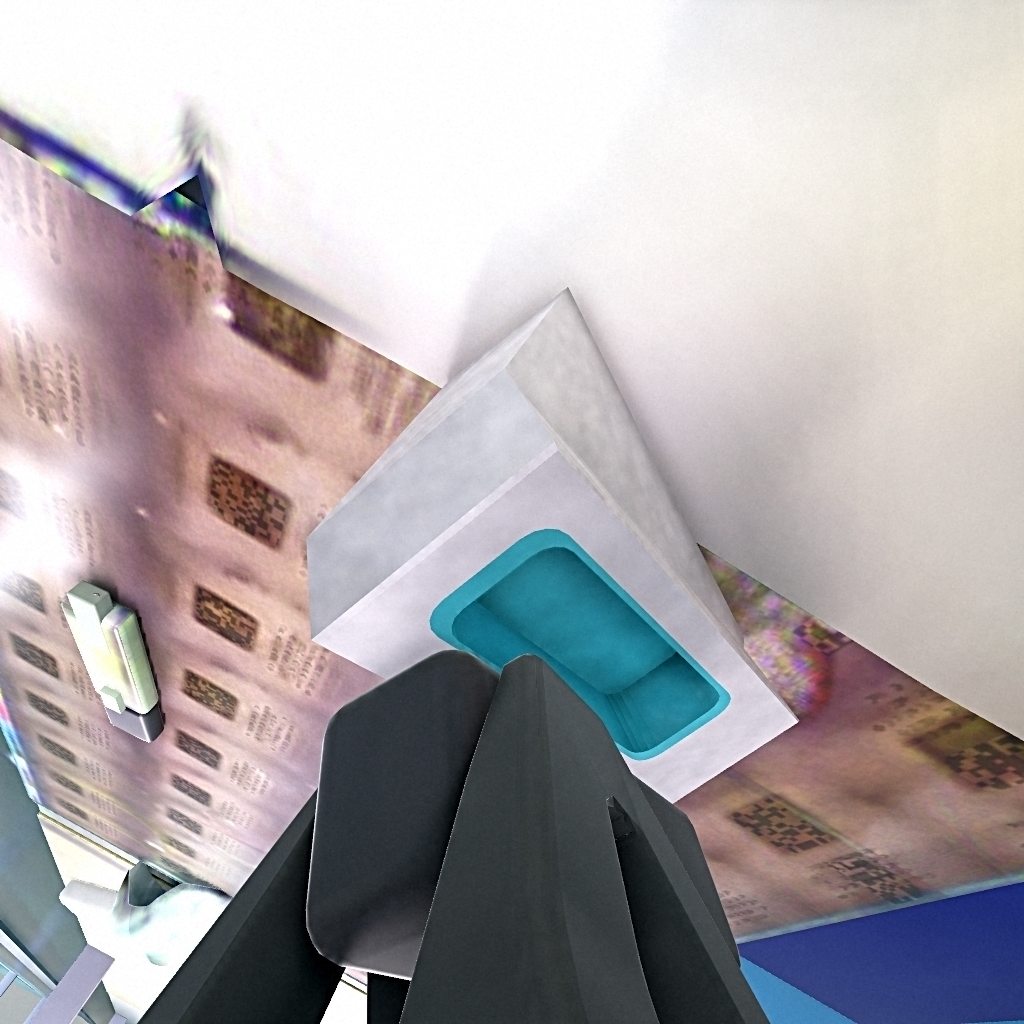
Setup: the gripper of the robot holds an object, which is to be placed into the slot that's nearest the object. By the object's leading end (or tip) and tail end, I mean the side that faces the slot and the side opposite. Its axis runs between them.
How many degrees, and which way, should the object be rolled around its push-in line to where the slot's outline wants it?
2° counterclockwise.

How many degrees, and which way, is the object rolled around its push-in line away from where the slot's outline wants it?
2° clockwise.

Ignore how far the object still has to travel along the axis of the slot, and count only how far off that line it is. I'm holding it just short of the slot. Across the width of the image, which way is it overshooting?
To the left.

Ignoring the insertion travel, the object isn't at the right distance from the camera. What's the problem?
It's too close to the camera.

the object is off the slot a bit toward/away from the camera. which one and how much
toward, 10.4 mm

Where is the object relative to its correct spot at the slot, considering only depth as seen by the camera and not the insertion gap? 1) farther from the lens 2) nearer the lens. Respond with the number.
2

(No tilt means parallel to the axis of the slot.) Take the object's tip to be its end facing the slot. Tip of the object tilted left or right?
Right

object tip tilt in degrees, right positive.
9

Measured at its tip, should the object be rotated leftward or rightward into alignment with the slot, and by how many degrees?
Leftward, 9°
